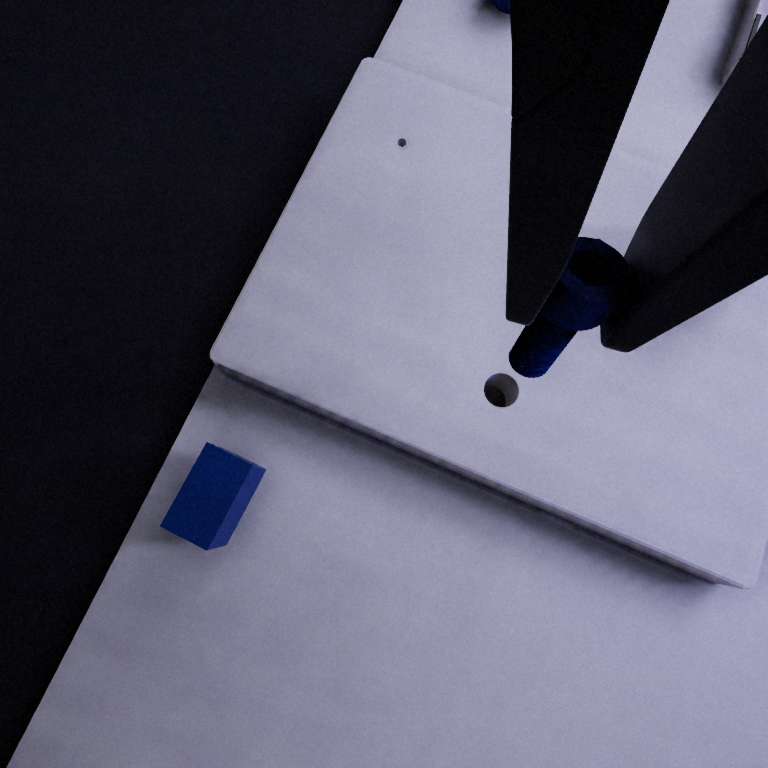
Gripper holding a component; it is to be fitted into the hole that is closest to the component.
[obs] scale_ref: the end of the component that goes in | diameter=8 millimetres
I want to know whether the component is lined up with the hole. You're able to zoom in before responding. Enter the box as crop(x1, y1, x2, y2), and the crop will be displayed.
crop(400, 260, 630, 490)
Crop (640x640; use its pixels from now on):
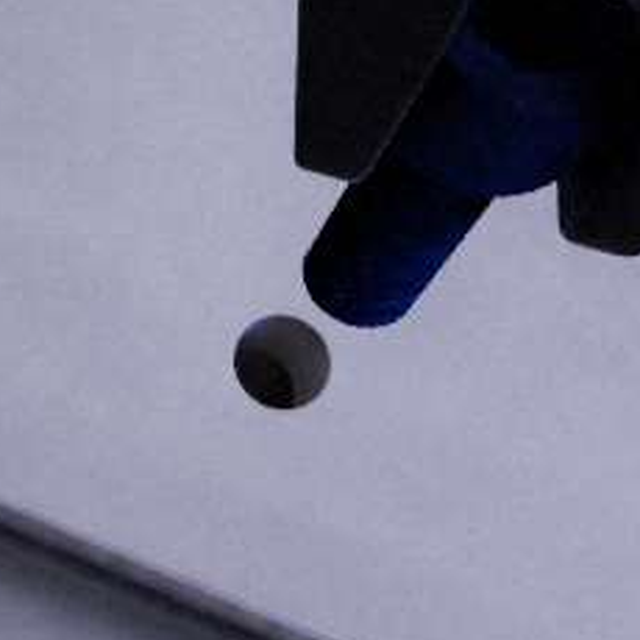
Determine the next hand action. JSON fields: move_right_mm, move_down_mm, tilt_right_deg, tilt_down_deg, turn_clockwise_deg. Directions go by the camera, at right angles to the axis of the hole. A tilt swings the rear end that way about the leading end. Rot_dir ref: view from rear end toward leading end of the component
{"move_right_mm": 3.1, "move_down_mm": -1.9, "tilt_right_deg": -5, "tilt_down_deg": 15, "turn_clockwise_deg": 0}
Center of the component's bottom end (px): (356, 282)
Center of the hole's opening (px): (281, 362)
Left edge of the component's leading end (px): (300, 279)
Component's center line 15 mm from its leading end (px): (438, 162)
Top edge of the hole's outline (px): (279, 315)
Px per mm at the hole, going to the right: 10.5
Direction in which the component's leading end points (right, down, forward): [-0.10, 0.46, 0.88]
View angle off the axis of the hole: 18°
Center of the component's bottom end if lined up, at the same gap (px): (398, 256)
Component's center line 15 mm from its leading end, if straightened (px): (425, 218)
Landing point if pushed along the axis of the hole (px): (250, 381)
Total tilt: 15°
